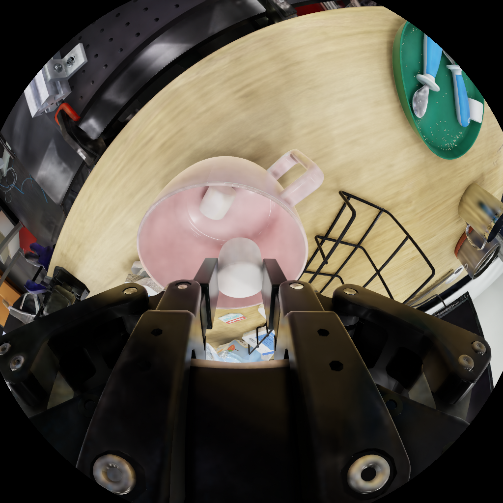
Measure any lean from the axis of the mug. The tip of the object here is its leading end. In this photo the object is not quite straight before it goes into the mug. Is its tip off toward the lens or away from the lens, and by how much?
Away from the lens, 11.8°
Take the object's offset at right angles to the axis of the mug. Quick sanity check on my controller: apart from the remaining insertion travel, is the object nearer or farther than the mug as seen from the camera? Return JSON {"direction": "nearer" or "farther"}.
{"direction": "nearer"}
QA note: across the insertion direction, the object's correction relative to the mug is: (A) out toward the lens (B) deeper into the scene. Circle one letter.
B
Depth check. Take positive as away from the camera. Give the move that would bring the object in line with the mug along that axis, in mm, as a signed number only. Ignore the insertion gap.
+12.2
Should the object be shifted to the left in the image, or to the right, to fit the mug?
It should be shifted to the left.
